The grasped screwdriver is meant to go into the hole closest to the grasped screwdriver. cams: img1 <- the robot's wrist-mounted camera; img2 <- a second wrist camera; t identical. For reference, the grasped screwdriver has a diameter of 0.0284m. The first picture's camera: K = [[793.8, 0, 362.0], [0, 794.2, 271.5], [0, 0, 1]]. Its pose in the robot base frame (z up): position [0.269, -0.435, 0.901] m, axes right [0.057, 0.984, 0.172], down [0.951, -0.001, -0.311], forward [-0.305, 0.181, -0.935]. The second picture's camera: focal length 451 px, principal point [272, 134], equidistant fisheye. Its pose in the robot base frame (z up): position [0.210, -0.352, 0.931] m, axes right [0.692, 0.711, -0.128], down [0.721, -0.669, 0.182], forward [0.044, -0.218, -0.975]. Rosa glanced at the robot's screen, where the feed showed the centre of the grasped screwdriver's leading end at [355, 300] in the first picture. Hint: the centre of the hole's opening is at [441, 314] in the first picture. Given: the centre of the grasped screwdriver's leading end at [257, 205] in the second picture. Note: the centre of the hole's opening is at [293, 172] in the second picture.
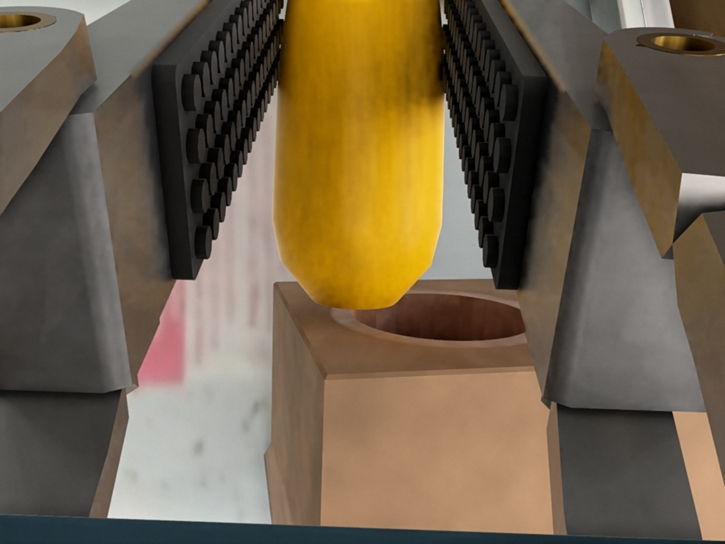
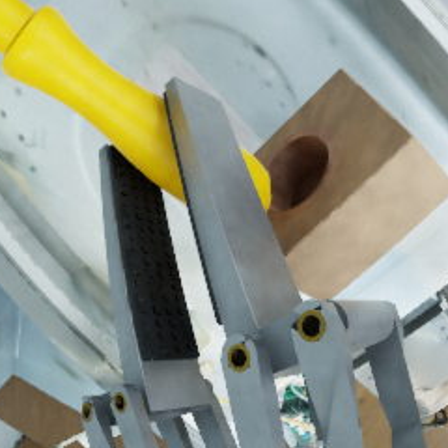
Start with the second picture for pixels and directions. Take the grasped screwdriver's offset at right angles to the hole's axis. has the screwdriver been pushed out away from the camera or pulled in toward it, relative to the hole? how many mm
pushed out away from the camera, 1 mm
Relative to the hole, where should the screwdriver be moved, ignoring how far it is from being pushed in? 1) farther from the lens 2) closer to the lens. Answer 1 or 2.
2
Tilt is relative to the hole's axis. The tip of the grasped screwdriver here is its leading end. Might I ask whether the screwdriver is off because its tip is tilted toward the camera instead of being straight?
Yes
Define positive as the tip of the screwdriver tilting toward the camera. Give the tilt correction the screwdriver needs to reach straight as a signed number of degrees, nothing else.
-2.0
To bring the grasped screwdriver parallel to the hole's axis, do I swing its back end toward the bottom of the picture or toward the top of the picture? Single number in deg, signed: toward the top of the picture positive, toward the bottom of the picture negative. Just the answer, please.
-0.2
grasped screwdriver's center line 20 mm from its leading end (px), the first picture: [357, 183]
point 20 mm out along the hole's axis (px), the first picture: [448, 206]
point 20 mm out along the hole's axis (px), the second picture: [257, 145]
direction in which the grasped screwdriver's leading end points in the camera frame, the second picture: [0.68, 0.54, 0.50]
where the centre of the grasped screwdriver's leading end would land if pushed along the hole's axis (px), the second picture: [264, 210]
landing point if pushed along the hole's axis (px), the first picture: [354, 324]
